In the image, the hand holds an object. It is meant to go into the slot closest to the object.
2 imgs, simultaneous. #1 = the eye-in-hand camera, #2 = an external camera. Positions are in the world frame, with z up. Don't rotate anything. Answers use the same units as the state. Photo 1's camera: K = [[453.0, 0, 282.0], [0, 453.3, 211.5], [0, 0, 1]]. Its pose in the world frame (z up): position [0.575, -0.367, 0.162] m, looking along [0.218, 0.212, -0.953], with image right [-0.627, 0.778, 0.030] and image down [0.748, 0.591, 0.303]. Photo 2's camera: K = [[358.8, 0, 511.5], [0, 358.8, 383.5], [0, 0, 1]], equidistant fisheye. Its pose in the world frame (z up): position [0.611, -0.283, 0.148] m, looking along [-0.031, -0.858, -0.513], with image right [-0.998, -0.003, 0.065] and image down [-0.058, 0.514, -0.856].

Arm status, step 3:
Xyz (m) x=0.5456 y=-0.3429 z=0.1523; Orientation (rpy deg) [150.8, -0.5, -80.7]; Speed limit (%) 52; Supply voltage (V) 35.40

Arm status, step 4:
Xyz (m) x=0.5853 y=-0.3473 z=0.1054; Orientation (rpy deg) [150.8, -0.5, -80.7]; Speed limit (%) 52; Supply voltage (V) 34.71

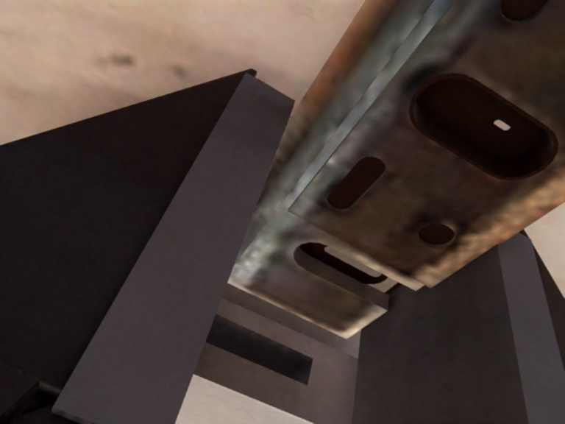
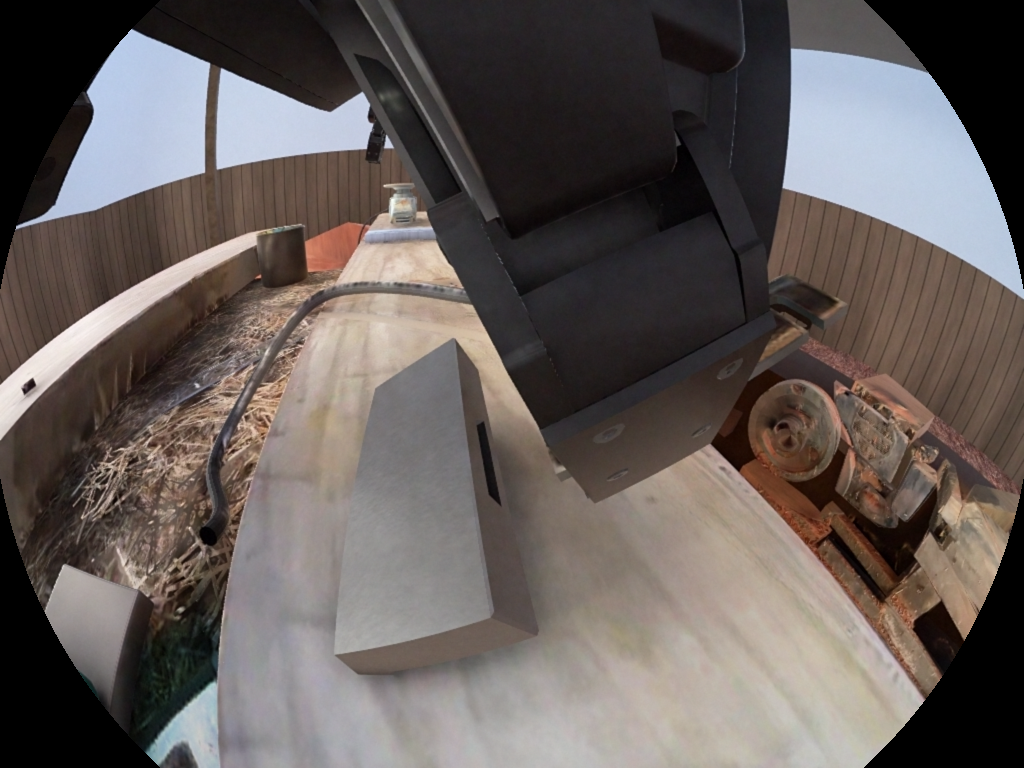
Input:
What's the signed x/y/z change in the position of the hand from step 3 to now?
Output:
x=0.0397 y=-0.0044 z=-0.0469
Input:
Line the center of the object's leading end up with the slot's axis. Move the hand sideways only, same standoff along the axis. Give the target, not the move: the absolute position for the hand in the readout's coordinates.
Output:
x=0.5869 y=-0.3478 z=0.1077
